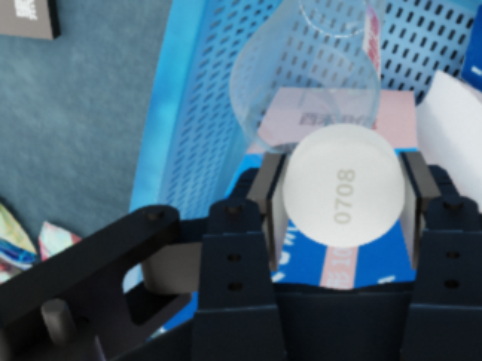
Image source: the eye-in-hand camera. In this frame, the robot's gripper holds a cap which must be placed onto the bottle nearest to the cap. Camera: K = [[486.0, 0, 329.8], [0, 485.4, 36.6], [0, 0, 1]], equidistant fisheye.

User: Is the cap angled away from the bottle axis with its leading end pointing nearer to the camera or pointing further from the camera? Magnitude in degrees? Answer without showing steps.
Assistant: 15 degrees further
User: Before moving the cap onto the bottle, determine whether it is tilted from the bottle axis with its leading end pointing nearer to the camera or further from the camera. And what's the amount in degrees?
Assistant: 15 degrees further
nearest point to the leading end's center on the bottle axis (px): [281, 151]
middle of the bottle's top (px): [284, 143]
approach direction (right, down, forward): [0.13, -0.35, 0.93]
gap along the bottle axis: 5 mm
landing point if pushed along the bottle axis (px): [345, 166]
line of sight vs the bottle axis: 36 degrees
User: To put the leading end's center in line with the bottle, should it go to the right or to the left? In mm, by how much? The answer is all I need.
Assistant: 21 mm left
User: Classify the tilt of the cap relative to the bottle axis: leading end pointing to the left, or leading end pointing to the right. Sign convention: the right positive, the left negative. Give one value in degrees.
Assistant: -3
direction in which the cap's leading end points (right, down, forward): [0.02, -0.12, 0.99]
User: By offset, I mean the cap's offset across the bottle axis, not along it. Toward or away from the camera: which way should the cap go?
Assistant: Toward the camera
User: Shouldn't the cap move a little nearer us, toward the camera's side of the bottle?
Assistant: Yes
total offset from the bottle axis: 21 mm
